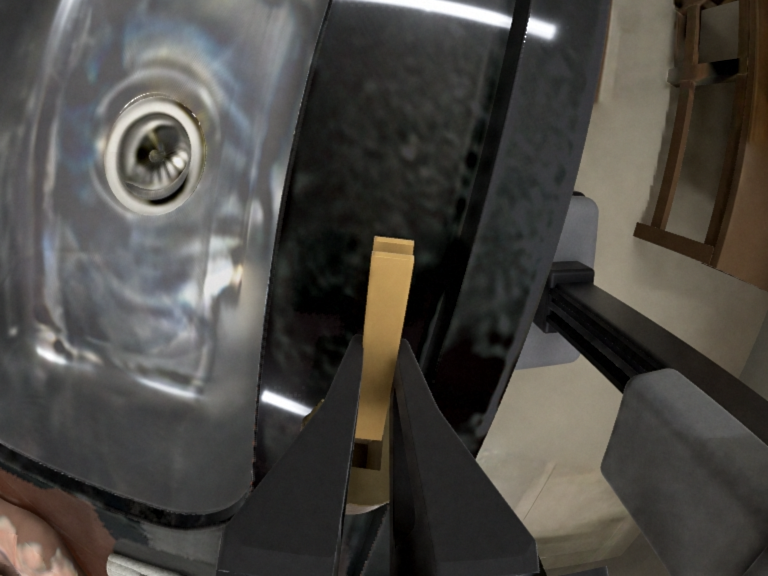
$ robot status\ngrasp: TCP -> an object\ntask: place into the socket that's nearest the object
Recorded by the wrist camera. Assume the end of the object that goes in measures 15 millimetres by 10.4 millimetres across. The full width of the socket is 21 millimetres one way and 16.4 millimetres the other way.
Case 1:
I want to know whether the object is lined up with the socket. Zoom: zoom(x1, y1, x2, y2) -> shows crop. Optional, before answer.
zoom(260, 300, 440, 480)
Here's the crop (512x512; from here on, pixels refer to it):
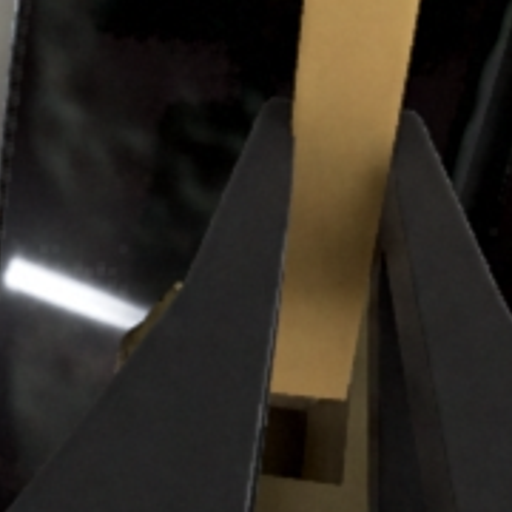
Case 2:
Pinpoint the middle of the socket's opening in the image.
(295, 412)
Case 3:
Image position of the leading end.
(310, 350)
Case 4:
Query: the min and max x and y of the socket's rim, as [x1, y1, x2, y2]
[232, 338, 353, 486]
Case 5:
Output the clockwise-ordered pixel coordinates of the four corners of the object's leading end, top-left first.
(278, 302), (351, 310), (345, 400), (266, 391)
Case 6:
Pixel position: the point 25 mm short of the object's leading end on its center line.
(326, 235)
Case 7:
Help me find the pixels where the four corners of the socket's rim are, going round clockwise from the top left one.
(249, 338), (353, 356), (342, 486), (232, 470)
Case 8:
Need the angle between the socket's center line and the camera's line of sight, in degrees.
19
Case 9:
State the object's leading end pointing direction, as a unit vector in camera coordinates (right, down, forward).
[-0.10, 0.80, 0.59]
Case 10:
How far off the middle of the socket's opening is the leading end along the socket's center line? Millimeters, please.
18.6 mm
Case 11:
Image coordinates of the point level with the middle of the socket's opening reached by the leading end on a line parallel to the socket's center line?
(284, 387)
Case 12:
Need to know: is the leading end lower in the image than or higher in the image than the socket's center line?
higher
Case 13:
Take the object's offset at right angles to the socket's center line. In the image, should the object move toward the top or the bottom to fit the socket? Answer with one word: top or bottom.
bottom
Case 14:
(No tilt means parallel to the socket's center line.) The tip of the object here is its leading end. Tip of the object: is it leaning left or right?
Right.
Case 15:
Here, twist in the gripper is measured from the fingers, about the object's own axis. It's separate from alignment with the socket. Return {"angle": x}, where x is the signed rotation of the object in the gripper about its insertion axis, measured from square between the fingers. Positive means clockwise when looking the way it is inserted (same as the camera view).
{"angle": 3}
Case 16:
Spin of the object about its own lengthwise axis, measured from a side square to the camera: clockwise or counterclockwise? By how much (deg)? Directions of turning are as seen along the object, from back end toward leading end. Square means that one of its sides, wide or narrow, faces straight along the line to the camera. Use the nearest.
2° counterclockwise
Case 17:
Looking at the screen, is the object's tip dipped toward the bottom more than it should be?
Yes
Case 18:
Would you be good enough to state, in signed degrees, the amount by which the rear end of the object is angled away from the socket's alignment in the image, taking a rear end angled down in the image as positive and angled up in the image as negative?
-15°
